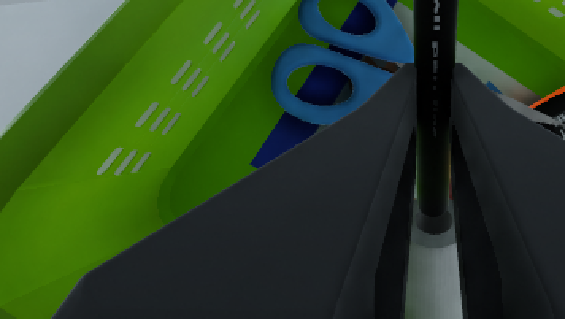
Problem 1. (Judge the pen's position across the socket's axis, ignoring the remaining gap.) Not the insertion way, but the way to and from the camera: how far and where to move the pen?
2.0 mm closer to the camera
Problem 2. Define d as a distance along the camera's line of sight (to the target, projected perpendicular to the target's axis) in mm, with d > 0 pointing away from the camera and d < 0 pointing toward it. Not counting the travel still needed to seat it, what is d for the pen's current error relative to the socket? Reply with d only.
2.0
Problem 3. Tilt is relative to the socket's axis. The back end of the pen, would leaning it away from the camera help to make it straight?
Yes
